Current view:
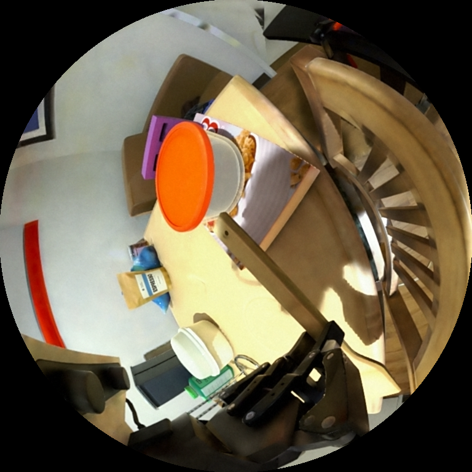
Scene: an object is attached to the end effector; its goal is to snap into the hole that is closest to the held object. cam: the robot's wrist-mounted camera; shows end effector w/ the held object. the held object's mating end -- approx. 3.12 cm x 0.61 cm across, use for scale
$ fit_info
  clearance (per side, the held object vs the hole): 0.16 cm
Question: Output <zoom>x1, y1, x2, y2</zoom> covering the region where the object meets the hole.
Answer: <zoom>70, 90, 340, 360</zoom>
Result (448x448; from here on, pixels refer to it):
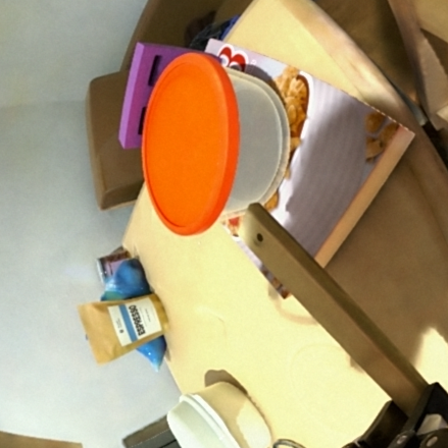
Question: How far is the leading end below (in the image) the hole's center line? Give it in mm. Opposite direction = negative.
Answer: -11.4
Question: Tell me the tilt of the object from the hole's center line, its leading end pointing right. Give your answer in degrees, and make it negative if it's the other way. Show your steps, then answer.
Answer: Leading end at [246, 218]
50 mm back along its center line: [297, 275]
If it were straight, that would be at [295, 276]
The difference has a component of 2.6 px right
At about 1.68 px/mm, that's 2.6 / 1.68 = 1.5 mm
Its rear end leans asin(1.5 / 50) = 2° that way, so its leading end points left
So: -2
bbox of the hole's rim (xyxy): [137, 106, 150, 134]
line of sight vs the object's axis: 61°
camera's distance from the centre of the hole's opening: 31.8 cm
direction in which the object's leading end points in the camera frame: [-0.63, -0.69, 0.36]
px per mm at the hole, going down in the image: 0.8
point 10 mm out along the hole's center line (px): [146, 124]
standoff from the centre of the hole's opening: 187.3 mm
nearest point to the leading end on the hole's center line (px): [230, 238]
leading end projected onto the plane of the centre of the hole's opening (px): [152, 107]
